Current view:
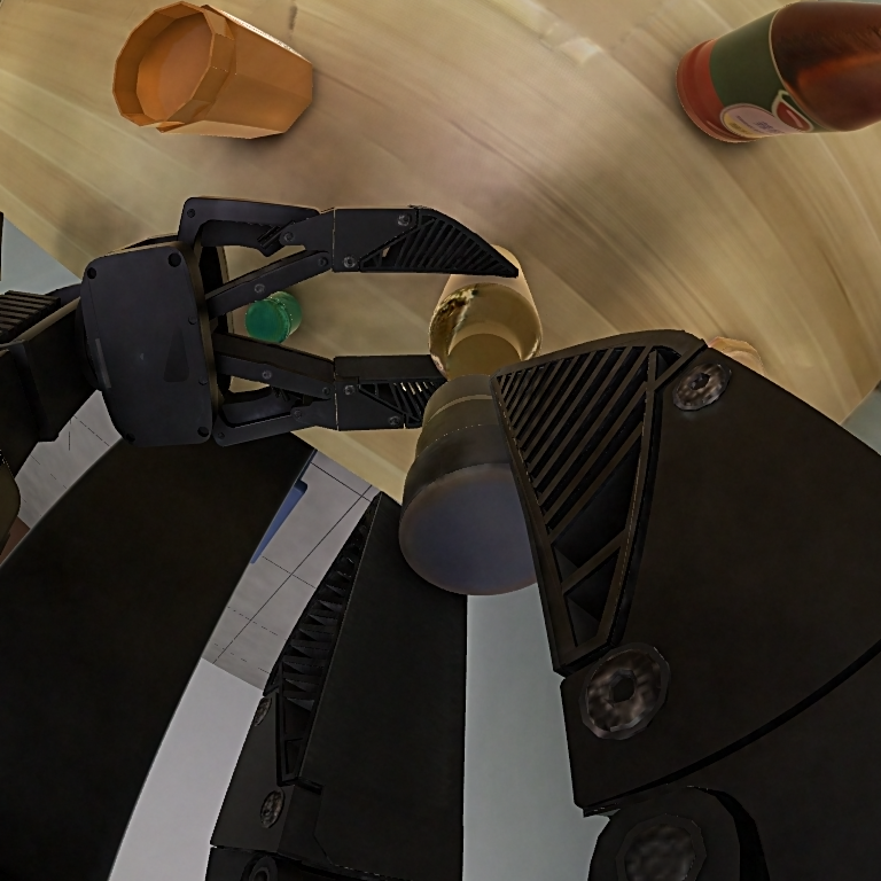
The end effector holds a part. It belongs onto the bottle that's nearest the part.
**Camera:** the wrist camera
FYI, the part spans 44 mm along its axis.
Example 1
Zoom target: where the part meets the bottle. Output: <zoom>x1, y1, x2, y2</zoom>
<zoom>290, 260, 660, 630</zoom>
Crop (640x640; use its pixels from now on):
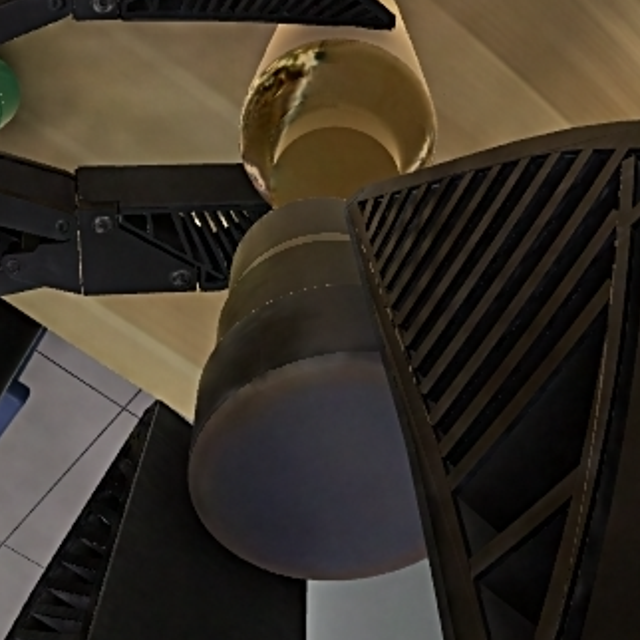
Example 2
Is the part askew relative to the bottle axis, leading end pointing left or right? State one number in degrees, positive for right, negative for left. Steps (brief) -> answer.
Leading end at (318, 277)
30 mm back along its center line: (337, 397)
If it were straight, that would be at (307, 405)
The difference has a component of 29.6 px right
At about 8.51 px/mm, that's 29.6 / 8.51 = 3.5 mm
Its rear end leans asin(3.5 / 30) = 7° that way, so its leading end points left
Final answer: -7
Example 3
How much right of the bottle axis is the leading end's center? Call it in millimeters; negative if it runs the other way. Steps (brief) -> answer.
Leading end at (318, 277), bottle at (335, 189)
Gap along the axis ≈ 31.5 mm
Pushed straight on, it lands at (326, 193)
Its miss has a component of 9.3 px left
Scale that way ≈ 5.33 px/mm
Offset = 9.3 / 5.33 = 1.7 mm
Final answer: -1.7
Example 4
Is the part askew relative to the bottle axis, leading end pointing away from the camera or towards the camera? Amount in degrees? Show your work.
If it were straight, the part would be seen about 30° from end-on
It's seen about 28° from end-on
Its rear end leans 30 - 28 = 2° towards the camera, so its leading end points away from the camera
Final answer: 2° away
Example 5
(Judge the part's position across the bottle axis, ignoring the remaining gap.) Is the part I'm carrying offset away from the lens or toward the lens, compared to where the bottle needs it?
It's offset away from the lens.
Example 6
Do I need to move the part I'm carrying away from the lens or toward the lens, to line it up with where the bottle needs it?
I need to move it toward the lens.
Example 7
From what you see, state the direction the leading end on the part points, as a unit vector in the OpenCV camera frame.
[-0.01, -0.51, 0.86]
